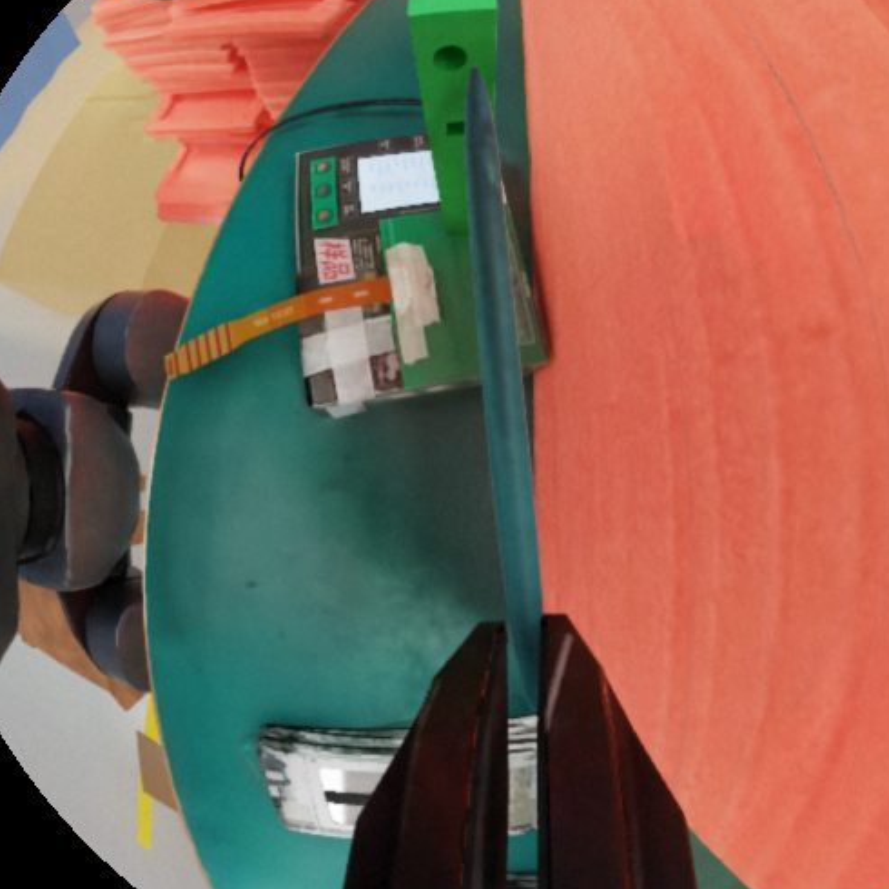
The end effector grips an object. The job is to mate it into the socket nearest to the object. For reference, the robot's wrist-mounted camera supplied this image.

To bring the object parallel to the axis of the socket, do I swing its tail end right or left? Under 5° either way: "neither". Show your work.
Leading end at (474, 68)
50 mm back along its center line: (490, 254)
If it were straight, that would be at (491, 247)
The difference has a component of 1.5 px left
At about 5.73 px/mm, that's 1.5 / 5.73 = 0.3 mm
Its tail end leans asin(0.3 / 50) = 0° that way
Answer: neither
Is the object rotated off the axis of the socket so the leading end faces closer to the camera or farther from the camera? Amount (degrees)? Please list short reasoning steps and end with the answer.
If it were straight, the object would be seen about 38° from end-on
It's seen about 41° from end-on
Its tail end leans 41 - 38 = 3° farther from the camera, so its leading end points closer to the camera
Answer: 3° closer
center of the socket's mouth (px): (450, 58)
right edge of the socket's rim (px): (467, 56)
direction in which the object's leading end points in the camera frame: [-0.10, -0.99, 0.03]
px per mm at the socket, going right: 4.2
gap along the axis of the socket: 6.4 mm
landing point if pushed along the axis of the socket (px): (473, 54)
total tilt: 3°
